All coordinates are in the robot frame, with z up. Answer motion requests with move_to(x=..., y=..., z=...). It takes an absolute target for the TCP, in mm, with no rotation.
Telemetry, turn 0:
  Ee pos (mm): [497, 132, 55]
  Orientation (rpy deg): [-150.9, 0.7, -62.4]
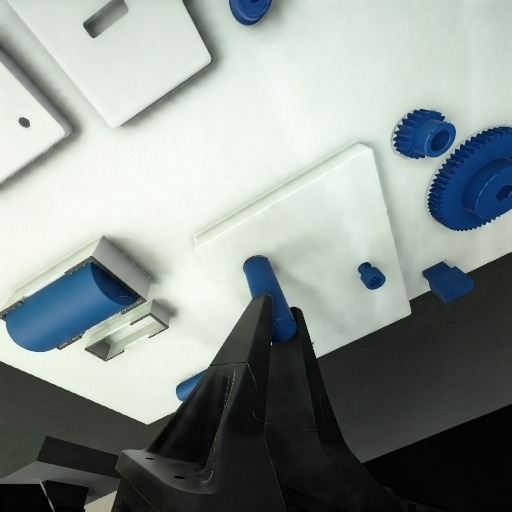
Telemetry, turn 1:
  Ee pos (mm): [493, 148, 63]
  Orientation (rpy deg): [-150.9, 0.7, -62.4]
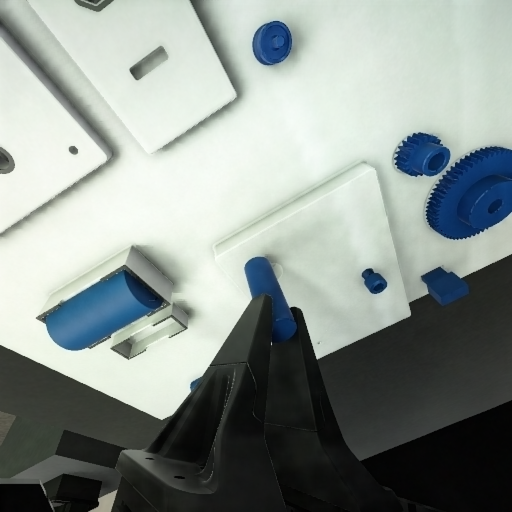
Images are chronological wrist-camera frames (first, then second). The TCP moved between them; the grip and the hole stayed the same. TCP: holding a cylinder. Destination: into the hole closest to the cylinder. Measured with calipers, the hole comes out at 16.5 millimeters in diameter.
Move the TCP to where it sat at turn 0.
move_to(x=497, y=132, z=55)
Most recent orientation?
[-150.9, 0.7, -62.4]
